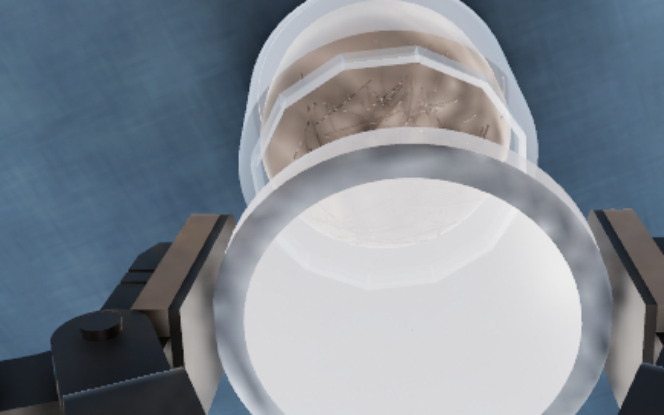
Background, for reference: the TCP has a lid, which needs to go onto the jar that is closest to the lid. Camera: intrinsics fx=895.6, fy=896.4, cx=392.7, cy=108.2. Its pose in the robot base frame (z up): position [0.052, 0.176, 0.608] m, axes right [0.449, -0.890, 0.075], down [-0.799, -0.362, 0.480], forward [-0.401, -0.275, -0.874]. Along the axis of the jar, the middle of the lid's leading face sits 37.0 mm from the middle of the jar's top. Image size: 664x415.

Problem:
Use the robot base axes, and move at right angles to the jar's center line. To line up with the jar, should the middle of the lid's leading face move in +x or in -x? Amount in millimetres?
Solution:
-x, 0.9 mm
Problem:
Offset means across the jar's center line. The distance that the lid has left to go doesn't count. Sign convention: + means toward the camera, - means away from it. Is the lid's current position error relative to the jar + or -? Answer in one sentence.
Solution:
The error is +.
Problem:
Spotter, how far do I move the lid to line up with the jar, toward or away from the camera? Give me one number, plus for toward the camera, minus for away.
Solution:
-0.6 mm
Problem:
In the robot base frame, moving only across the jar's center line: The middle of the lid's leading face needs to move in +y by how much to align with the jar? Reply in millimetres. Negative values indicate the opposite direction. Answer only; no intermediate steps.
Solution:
0.2
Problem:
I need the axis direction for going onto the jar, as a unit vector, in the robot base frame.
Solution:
[0.00, 0.00, -1.00]
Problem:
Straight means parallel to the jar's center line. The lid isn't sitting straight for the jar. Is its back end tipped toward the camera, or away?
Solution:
Toward
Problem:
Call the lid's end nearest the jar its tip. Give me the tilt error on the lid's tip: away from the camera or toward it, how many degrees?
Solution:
Away from the camera, 8°
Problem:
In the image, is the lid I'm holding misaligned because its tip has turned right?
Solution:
Yes
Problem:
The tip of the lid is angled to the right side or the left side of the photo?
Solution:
It is angled to the right side.
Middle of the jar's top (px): (391, 181)
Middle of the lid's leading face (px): (412, 304)
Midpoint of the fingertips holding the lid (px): (411, 267)
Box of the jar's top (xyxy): [250, 54, 527, 290]
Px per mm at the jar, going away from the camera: 4.2
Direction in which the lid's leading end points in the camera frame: [0.02, -0.36, 0.93]
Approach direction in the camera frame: [-0.07, -0.48, 0.87]
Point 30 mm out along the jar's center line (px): (404, 279)
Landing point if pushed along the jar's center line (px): (394, 178)
